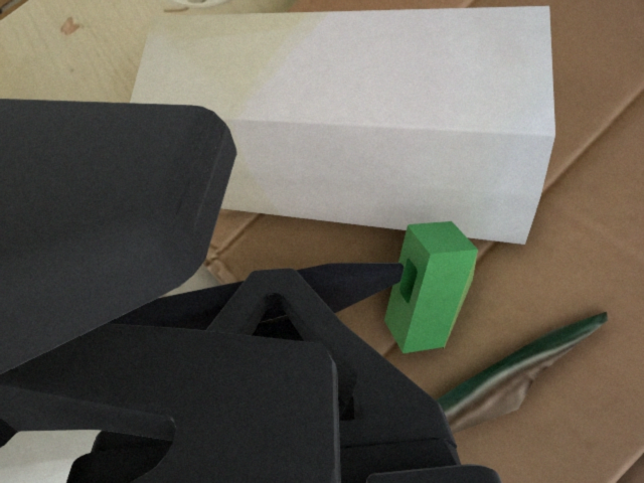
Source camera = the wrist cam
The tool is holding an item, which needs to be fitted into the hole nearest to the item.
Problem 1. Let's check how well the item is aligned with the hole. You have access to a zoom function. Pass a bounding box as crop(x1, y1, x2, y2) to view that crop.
crop(320, 200, 450, 330)
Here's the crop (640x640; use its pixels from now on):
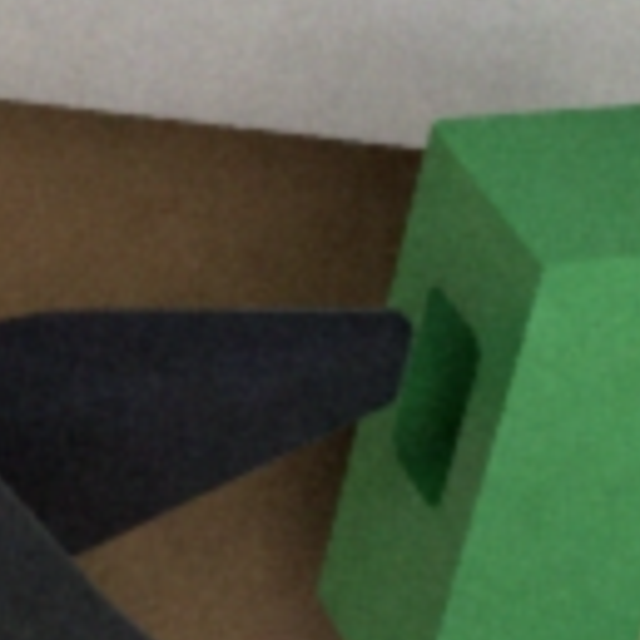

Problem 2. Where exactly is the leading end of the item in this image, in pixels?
(404, 353)

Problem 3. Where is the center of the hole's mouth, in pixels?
(434, 398)

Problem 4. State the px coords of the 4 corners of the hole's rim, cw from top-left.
(432, 276), (483, 346), (436, 519), (389, 446)

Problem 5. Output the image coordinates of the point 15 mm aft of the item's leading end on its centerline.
(212, 400)

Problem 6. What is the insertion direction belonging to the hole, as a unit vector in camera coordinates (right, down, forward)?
[0.95, -0.08, 0.30]

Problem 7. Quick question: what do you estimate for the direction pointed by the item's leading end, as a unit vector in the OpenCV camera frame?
[0.95, -0.21, 0.25]

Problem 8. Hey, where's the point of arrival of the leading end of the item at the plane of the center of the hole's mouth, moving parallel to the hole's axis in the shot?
(438, 349)

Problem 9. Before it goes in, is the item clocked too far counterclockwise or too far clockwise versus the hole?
clockwise

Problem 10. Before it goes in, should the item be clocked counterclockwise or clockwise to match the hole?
counterclockwise

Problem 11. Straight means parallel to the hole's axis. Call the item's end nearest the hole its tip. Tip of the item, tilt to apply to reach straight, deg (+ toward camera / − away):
-3.6°

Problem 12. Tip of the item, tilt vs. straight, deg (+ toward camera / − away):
3.6°

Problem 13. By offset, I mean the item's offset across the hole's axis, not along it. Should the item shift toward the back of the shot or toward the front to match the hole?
Toward the back

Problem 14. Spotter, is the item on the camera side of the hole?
Yes

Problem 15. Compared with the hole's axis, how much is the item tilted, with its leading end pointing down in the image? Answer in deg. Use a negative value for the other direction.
-7.1

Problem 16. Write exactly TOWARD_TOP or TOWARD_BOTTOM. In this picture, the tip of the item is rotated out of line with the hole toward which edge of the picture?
TOWARD_TOP

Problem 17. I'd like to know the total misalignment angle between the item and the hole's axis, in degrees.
8.0 degrees
